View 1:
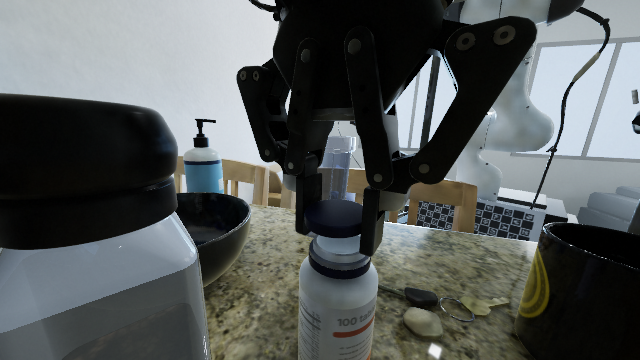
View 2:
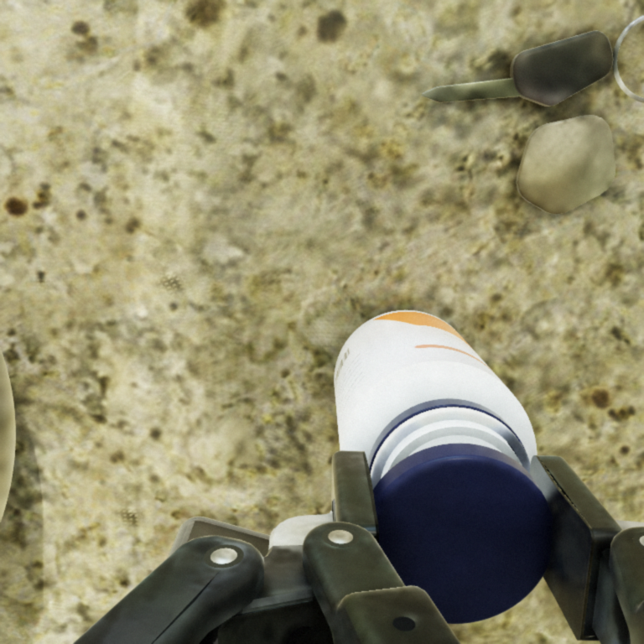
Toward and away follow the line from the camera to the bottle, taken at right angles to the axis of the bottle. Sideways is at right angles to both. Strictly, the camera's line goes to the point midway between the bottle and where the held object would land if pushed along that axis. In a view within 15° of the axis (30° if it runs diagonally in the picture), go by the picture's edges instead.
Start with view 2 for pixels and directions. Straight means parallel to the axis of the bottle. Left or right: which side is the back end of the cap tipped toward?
Left

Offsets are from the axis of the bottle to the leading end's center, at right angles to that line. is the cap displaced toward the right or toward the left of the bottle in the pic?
toward the left

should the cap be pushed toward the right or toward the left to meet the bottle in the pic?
toward the right

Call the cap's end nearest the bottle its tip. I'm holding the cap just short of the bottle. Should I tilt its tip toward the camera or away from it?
Away from the camera.

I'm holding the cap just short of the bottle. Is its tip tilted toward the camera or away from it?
Toward the camera.

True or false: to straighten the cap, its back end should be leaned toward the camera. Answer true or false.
true
